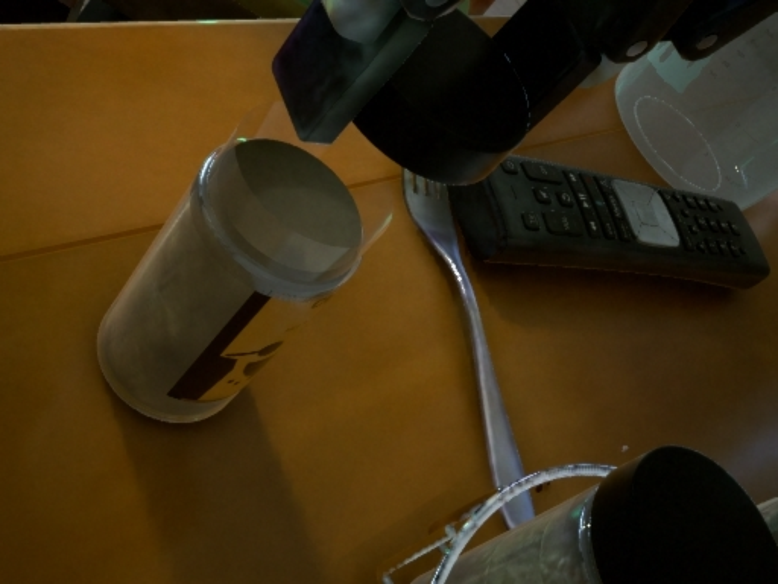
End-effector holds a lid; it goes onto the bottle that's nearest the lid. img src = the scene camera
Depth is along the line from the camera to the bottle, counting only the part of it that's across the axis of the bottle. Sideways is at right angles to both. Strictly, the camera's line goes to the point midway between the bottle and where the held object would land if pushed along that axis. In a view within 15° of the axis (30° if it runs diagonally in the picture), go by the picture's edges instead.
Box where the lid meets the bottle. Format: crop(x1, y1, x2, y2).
crop(110, 0, 550, 440)
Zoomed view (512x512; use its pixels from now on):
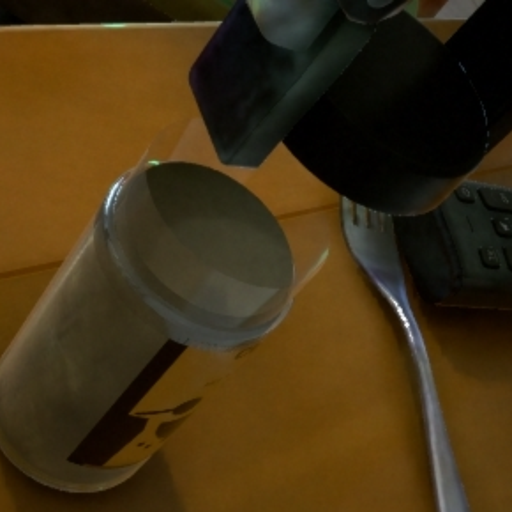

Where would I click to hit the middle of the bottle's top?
(212, 236)

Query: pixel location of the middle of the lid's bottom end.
(355, 118)

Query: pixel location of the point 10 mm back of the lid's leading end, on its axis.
(386, 82)

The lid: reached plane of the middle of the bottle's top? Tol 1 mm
No

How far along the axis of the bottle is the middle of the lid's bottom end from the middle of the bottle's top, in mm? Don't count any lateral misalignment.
32 mm

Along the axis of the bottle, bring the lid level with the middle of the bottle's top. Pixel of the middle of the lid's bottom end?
(270, 218)

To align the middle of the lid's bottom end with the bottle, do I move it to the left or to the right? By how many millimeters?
Left, 7 mm

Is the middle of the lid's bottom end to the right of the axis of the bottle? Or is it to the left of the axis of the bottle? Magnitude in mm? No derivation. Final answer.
Right, 7 mm

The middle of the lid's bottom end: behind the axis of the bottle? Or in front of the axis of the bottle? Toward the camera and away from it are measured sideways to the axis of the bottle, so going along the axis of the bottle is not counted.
Behind

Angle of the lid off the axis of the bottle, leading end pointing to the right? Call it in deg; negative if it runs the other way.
-1
